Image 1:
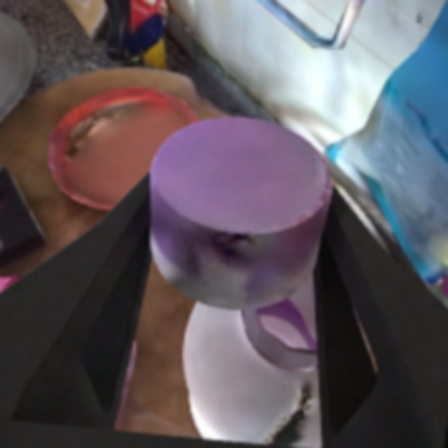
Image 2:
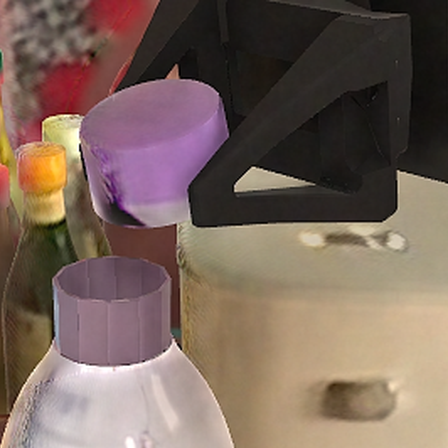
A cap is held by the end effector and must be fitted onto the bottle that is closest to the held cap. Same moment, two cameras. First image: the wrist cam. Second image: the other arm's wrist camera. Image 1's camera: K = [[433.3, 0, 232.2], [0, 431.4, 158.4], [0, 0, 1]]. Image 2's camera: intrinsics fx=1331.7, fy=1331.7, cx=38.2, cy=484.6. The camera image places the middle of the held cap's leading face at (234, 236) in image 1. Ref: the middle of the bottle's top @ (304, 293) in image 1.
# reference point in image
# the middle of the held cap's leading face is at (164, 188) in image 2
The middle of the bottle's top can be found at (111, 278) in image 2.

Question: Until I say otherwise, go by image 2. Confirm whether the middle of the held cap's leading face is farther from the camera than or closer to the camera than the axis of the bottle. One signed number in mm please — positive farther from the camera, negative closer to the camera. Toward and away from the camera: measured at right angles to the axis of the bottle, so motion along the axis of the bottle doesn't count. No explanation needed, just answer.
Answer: -20.8

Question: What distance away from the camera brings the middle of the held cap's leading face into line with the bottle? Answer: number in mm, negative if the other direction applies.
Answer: 20.8

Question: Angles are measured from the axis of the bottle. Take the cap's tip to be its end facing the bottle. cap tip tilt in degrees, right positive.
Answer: 11

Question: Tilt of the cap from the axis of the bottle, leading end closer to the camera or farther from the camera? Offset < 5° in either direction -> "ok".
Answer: farther

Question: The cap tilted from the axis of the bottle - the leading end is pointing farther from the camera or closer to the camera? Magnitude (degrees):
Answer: 10° farther

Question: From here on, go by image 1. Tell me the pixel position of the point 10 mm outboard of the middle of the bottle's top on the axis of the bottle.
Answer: (309, 284)

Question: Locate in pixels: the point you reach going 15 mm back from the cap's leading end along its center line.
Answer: (238, 200)

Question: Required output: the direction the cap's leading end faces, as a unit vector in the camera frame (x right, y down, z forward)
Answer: [-0.07, 0.77, 0.63]

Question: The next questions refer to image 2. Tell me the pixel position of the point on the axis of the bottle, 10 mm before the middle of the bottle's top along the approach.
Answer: (111, 252)

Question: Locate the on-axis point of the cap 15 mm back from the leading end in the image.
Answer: (156, 148)

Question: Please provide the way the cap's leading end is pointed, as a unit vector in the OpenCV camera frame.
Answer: [0.25, 0.73, 0.64]

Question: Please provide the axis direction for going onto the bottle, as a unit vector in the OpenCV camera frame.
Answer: [0.04, 0.85, 0.53]

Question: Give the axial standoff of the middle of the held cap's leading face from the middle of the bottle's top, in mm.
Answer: 40.6

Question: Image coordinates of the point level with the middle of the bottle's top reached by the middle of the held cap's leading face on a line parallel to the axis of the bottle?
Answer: (164, 301)

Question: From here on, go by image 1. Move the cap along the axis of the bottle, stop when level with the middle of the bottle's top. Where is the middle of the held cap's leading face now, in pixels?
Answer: (229, 284)
